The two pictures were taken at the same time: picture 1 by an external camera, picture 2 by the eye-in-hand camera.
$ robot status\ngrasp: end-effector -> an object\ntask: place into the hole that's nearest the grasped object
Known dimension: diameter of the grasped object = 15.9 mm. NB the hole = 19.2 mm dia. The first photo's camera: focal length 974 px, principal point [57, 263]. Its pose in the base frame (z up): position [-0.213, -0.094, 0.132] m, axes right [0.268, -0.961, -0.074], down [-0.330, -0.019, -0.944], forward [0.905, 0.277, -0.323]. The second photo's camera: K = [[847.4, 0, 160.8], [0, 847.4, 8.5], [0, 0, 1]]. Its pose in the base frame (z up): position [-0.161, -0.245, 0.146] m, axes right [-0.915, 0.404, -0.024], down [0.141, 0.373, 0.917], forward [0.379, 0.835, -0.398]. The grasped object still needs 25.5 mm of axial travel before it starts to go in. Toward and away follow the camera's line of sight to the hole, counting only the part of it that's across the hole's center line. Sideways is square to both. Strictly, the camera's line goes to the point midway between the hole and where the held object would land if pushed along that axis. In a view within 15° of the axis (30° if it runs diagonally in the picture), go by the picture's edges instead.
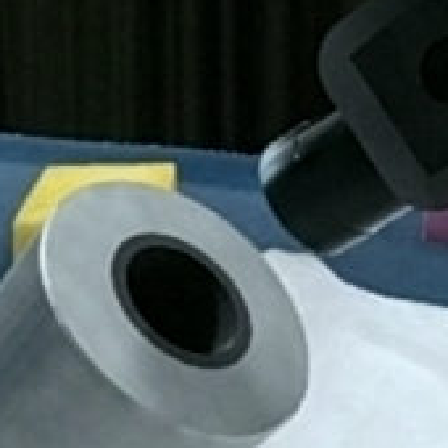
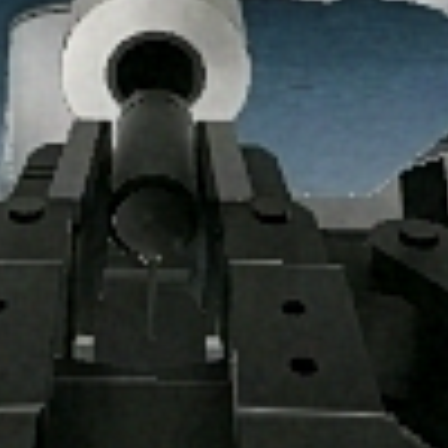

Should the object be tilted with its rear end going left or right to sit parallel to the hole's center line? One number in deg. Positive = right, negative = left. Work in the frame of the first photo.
-12
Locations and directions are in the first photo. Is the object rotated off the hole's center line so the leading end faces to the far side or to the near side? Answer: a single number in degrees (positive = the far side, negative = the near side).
2
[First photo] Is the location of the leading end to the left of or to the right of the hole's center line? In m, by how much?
0.0024 m right
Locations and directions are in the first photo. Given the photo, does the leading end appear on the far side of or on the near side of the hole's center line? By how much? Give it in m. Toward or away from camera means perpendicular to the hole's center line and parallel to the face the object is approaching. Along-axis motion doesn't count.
0.0005 m to the near side
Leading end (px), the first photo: [303, 199]
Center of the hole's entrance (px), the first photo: [183, 298]
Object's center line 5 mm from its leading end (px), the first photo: [333, 180]
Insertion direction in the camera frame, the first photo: [-0.45, 0.59, 0.67]
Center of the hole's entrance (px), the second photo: [155, 76]
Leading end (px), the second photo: [155, 124]
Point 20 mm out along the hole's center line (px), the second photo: [154, 120]
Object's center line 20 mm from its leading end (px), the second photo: [154, 161]
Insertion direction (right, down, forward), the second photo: [0.00, -0.41, 0.91]
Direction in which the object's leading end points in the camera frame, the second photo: [0.00, -0.21, 0.98]
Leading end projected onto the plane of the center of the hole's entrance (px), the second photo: [156, 66]
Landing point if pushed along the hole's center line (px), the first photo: [193, 311]
